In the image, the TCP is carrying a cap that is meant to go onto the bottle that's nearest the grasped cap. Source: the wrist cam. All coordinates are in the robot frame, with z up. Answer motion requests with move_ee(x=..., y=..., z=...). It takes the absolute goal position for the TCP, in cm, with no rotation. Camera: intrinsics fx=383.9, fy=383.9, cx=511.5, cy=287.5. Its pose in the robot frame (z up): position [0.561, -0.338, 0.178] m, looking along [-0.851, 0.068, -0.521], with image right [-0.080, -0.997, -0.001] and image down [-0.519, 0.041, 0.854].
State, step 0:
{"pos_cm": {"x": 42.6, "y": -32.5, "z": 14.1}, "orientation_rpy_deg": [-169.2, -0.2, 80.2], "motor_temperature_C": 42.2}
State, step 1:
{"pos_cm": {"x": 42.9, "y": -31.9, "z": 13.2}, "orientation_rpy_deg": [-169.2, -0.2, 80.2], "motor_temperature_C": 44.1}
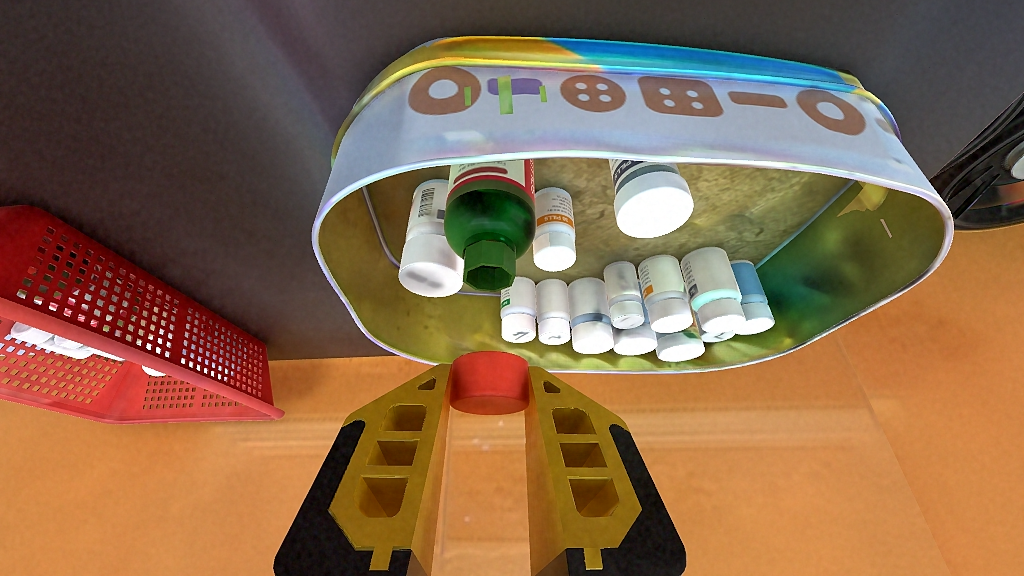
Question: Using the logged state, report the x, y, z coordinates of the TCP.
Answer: {"x": 42.9, "y": -31.9, "z": 13.2}

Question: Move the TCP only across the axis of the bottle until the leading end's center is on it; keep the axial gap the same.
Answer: move_ee(x=42.9, y=-31.7, z=13.2)

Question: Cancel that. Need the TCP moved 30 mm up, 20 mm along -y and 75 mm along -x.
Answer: move_ee(x=35.4, y=-33.9, z=16.2)

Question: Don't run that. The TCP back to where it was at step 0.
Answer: move_ee(x=42.6, y=-32.5, z=14.1)

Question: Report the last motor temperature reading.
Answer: 44.1 C
